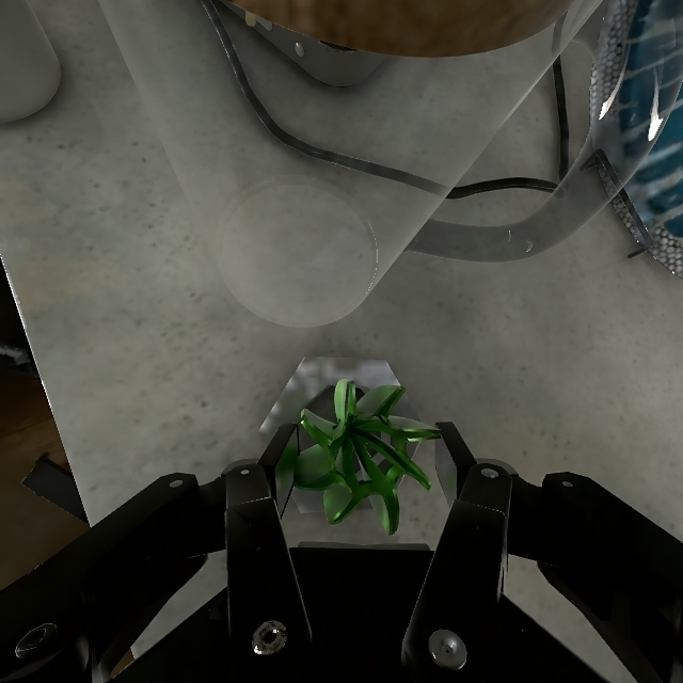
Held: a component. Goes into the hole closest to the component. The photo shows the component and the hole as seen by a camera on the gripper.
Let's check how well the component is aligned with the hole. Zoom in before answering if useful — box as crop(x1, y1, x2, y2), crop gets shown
crop(230, 330, 430, 530)
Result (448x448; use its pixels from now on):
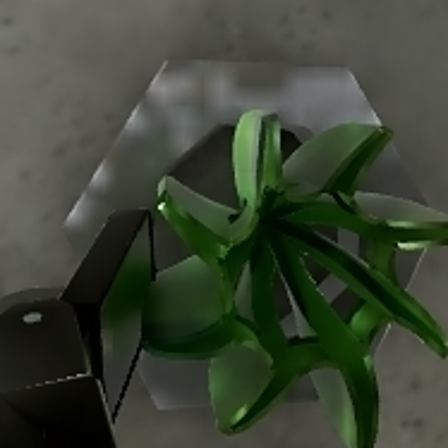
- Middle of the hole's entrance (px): [259, 225]
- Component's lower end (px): [262, 221]
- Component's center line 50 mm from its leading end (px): [315, 285]
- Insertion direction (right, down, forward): [-0.18, 0.19, 0.96]

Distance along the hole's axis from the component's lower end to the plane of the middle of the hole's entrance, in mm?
Unclear from nearly end-on: probably 0 to 8 mm. A look from the side would help.
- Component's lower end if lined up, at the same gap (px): [261, 226]
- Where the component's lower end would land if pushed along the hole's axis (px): [260, 221]

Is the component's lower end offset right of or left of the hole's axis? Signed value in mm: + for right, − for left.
0

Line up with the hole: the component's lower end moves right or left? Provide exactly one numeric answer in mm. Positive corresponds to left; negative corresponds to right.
0

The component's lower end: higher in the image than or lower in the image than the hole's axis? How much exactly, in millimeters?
Higher, 1 mm

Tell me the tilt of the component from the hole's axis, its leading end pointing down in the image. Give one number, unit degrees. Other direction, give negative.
-9
